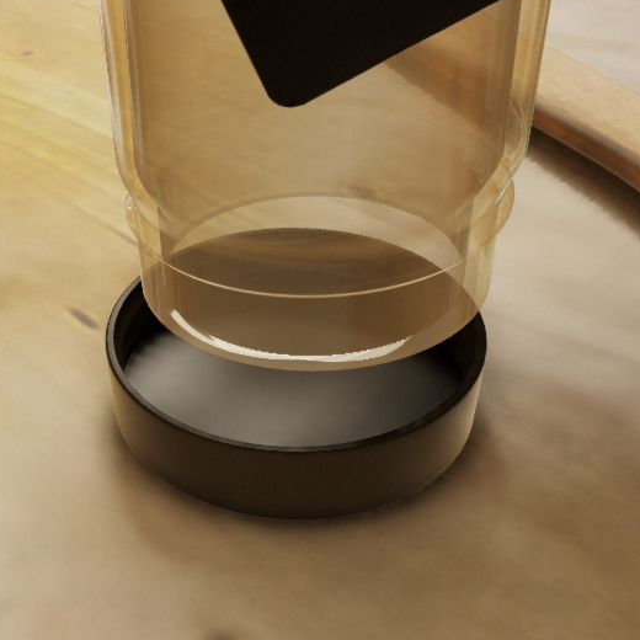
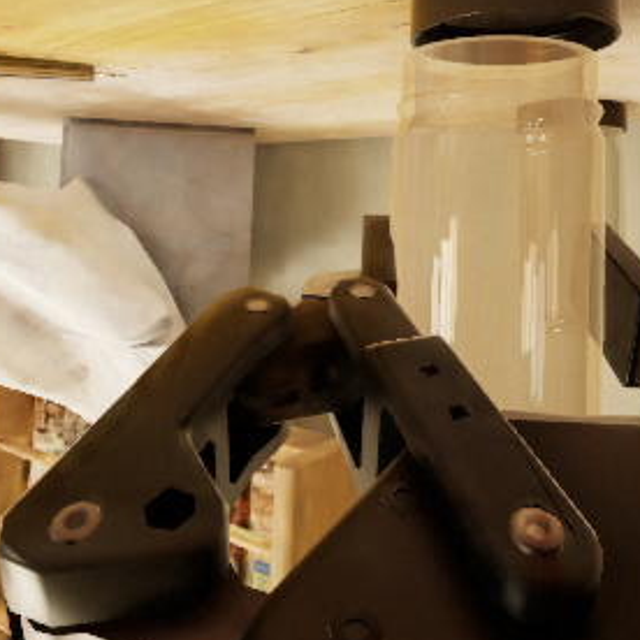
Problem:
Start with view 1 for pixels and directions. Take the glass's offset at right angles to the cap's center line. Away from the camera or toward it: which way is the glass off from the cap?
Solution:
away
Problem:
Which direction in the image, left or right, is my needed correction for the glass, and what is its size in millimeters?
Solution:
Left, 2.6 mm
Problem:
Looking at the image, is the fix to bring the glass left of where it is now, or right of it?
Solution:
The fix is to bring it left.
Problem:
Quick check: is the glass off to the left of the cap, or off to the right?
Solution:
It's off to the right.
